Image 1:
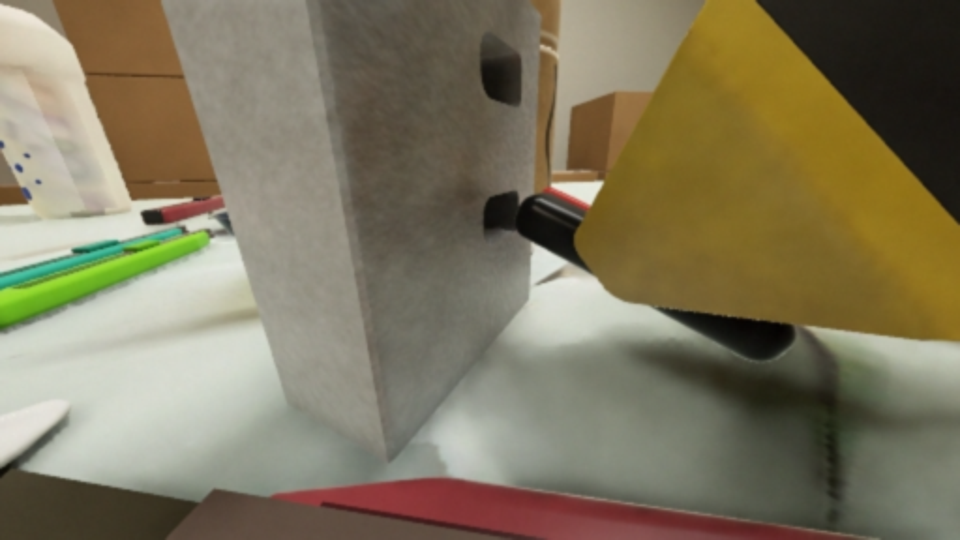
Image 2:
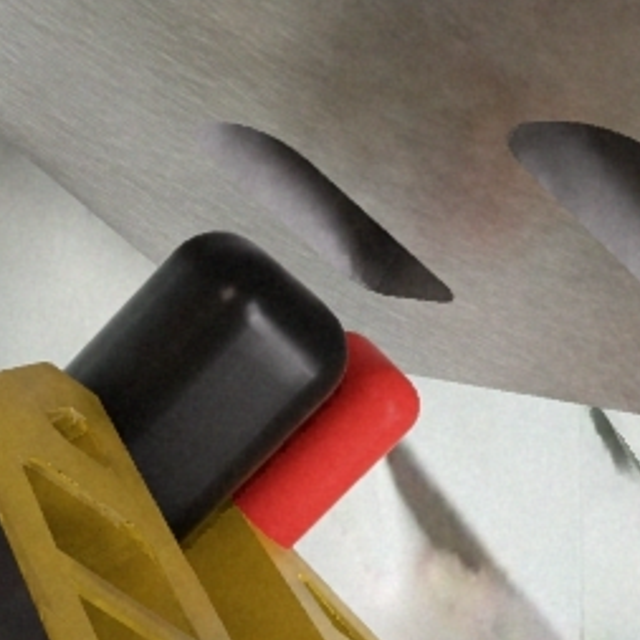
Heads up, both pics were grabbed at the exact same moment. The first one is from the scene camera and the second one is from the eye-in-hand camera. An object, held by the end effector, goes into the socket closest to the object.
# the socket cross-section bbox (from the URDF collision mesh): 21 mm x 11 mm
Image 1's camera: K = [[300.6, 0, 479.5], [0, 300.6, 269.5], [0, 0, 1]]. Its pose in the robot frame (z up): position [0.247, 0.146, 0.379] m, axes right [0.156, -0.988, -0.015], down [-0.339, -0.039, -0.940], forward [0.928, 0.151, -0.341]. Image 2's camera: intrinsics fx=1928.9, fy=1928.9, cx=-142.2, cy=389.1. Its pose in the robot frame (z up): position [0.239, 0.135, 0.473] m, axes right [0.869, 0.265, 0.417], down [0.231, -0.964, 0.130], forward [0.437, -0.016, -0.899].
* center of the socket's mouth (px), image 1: (502, 216)
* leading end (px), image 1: (528, 205)
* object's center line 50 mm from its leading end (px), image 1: (749, 319)
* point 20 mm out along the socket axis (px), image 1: (588, 222)
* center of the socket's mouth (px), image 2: (319, 213)
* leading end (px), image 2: (327, 305)
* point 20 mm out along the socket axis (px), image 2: (167, 460)
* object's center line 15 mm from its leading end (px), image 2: (172, 464)
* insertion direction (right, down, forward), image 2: [0.54, -0.84, 0.13]
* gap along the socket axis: 5.4 mm
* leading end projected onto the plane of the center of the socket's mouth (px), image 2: (368, 238)
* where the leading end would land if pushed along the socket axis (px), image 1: (507, 204)

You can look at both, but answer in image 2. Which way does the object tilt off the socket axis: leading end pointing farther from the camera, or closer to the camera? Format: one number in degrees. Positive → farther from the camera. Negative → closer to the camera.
-19

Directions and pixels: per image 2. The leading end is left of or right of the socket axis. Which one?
right

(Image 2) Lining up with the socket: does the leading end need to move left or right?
left

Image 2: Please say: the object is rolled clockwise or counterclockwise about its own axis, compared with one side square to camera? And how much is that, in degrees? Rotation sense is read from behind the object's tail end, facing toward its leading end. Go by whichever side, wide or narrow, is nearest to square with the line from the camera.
clockwise, 34°

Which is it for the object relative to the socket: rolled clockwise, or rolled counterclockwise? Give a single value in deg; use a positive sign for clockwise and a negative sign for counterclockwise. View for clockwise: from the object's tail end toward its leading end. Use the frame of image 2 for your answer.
+1

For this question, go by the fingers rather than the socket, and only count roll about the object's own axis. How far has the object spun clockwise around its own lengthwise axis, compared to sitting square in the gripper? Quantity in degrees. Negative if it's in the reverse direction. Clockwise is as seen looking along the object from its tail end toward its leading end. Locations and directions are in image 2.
-5

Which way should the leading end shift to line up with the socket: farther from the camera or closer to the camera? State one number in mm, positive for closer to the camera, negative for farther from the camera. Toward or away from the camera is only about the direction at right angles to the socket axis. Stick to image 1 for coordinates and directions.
+2.2

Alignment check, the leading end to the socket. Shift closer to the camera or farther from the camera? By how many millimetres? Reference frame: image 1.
closer, 2.2 mm
